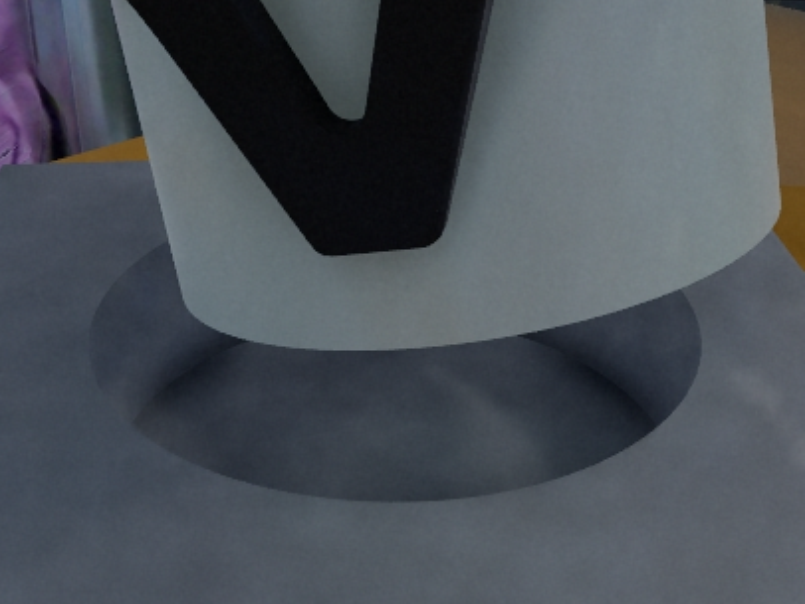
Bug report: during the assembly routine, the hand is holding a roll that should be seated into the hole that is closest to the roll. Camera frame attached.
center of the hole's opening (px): (388, 311)
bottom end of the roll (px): (467, 229)
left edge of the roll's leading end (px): (187, 273)
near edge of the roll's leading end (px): (468, 342)
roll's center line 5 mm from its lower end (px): (462, 196)
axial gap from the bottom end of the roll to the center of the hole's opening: 12.1 mm
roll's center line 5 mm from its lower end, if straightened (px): (468, 198)
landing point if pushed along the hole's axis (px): (465, 301)
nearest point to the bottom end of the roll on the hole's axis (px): (388, 238)
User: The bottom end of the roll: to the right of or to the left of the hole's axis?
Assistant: right
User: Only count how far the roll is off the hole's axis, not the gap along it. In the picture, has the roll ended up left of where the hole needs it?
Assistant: No
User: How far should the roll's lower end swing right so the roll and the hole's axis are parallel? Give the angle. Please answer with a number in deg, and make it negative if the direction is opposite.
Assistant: -10
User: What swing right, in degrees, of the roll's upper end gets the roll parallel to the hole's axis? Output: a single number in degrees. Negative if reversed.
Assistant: 10
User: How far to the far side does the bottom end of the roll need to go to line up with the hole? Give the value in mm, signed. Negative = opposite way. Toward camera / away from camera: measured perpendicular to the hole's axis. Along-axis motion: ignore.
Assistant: -3.2
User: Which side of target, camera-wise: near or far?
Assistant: Far.
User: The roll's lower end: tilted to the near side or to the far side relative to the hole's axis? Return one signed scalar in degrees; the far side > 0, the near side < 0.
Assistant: -9
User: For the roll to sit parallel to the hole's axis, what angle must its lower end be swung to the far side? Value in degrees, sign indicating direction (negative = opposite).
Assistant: 9
